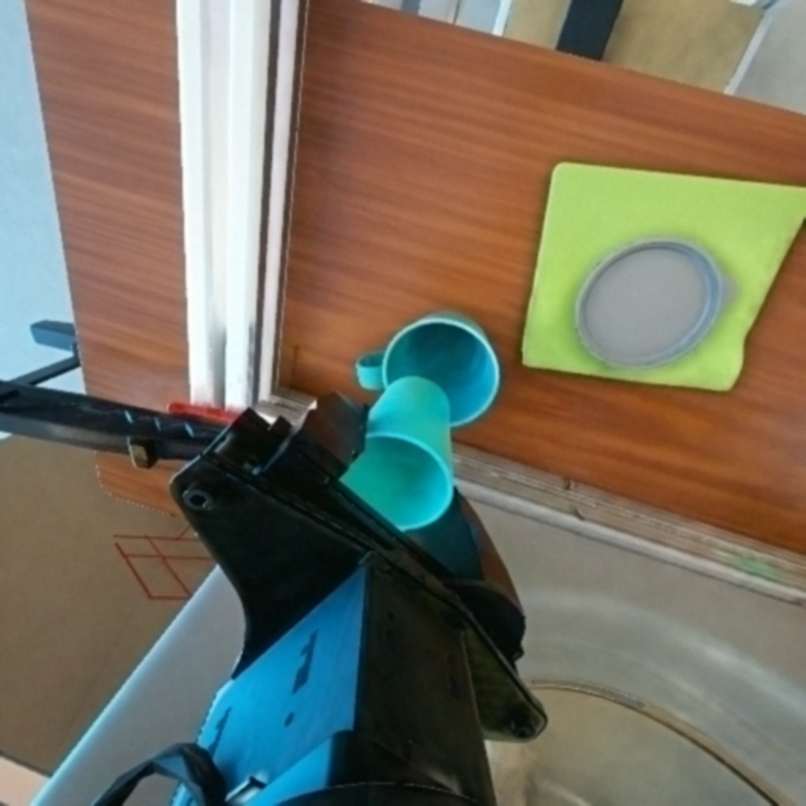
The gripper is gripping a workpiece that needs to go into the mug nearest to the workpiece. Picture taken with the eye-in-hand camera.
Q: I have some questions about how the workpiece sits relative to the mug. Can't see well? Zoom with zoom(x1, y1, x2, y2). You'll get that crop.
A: zoom(280, 270, 570, 560)
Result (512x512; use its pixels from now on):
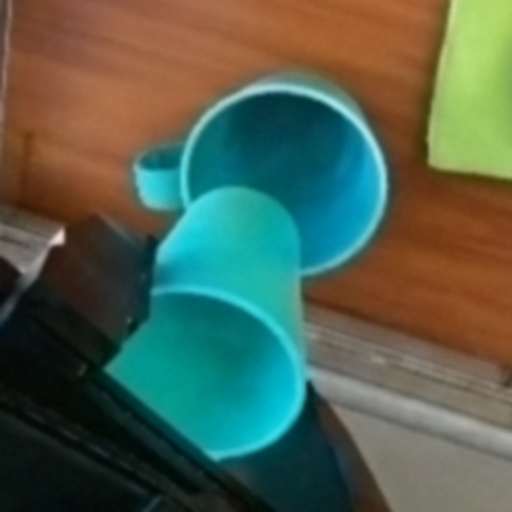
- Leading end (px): (239, 238)
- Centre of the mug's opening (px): (280, 188)
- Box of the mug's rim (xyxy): [186, 92, 380, 272]
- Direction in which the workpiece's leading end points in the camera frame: [0.19, -0.49, 0.85]
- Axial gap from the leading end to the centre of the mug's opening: 28 mm
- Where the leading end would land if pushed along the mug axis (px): (256, 194)
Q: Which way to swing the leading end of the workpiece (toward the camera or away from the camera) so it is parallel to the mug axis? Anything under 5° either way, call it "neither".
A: neither
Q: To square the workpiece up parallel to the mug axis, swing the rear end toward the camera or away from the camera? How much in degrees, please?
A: Toward, 2.7°
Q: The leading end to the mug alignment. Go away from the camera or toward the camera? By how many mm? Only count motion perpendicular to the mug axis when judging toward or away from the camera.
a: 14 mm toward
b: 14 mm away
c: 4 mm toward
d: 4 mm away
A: c
